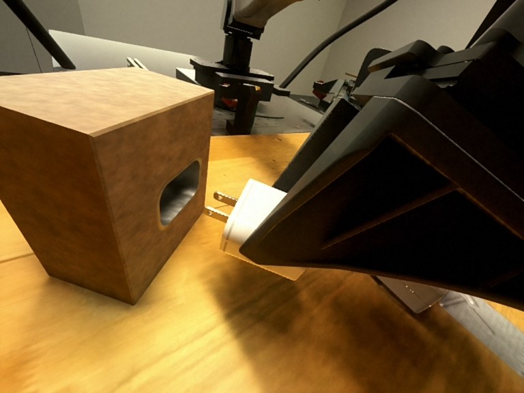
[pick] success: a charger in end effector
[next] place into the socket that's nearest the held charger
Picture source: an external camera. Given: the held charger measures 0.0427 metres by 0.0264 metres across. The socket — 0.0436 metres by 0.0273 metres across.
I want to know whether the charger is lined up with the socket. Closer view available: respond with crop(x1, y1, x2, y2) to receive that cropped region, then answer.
crop(120, 100, 310, 290)
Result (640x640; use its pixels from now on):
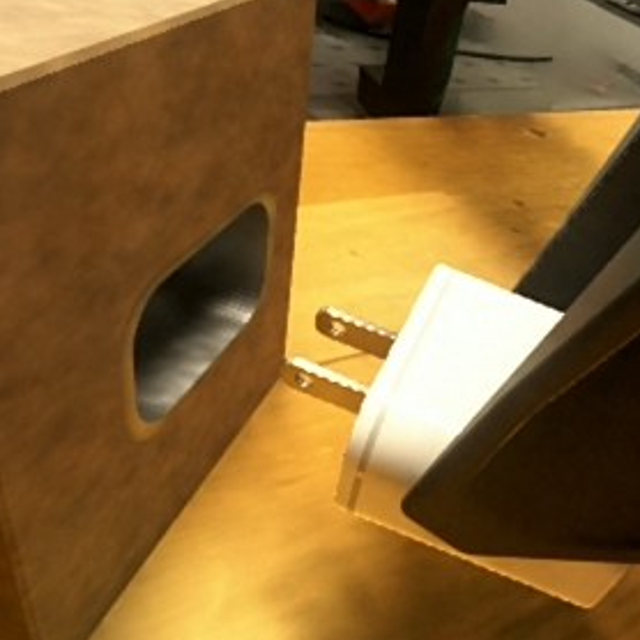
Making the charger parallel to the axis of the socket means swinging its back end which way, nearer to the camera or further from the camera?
Nearer
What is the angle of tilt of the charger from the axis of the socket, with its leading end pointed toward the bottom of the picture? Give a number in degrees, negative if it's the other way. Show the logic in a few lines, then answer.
Leading end at [300, 341]
20 mm back along its center line: [411, 386]
If it were straight, that would be at [414, 379]
The difference has a component of 8.1 px toward the bottom of the picture
At about 6.1 px/mm, that's 8.1 / 6.1 = 1.3 mm
Its back end leans asin(1.3 / 20) = 4° that way, so its leading end points toward the top of the picture
Answer: -4
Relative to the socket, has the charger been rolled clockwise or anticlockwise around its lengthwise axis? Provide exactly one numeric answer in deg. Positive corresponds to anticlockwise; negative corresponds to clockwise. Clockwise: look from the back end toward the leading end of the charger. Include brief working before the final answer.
Across its leading end, its midline runs from [280, 371] to [318, 314]
Matched to the socket, that would run from [280, 366] to [317, 318]
So it's rolled about 9° anticlockwise
Answer: 9
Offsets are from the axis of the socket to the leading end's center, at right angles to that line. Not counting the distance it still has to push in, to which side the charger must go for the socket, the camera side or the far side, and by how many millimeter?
To the far side, 5.2 mm.
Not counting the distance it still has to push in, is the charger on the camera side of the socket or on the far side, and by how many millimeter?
On the camera side, 5.2 mm.
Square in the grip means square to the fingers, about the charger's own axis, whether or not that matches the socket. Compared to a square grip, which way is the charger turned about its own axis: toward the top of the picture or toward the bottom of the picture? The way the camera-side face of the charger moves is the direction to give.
Down
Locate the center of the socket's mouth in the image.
[210, 306]
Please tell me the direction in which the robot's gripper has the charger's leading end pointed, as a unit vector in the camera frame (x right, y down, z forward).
[-0.93, -0.37, 0.01]
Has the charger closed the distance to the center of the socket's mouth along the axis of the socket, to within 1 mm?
No
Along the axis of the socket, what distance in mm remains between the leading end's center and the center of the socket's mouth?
18.5 mm
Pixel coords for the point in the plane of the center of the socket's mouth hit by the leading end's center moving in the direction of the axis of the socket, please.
[196, 307]
